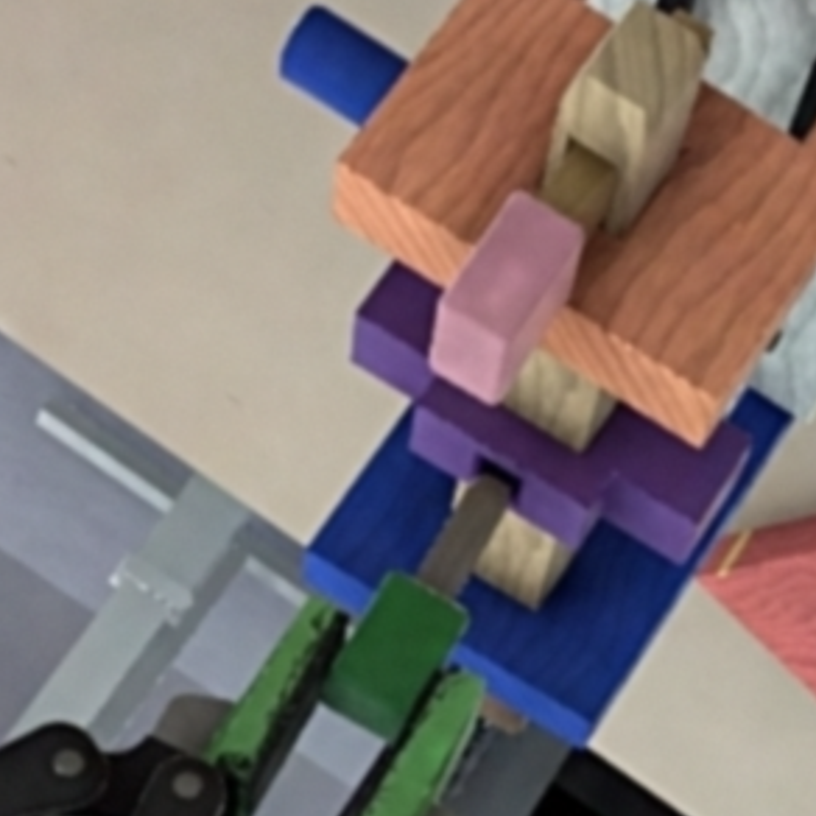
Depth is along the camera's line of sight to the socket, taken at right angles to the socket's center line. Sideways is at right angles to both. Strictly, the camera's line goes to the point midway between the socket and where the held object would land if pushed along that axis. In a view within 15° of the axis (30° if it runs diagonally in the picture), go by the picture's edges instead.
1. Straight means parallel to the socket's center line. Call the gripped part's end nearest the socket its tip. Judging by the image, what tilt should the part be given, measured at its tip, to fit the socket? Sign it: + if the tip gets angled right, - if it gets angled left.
4°

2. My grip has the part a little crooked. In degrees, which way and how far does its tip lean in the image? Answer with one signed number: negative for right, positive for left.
4°

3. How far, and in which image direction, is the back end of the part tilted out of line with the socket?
4° to the right

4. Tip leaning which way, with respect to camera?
Away from the camera.

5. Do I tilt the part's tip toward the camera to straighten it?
Yes.

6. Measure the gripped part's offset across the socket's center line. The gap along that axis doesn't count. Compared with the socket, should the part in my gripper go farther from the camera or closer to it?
It should go farther from the camera.

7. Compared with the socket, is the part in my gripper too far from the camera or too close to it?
It's too close to the camera.
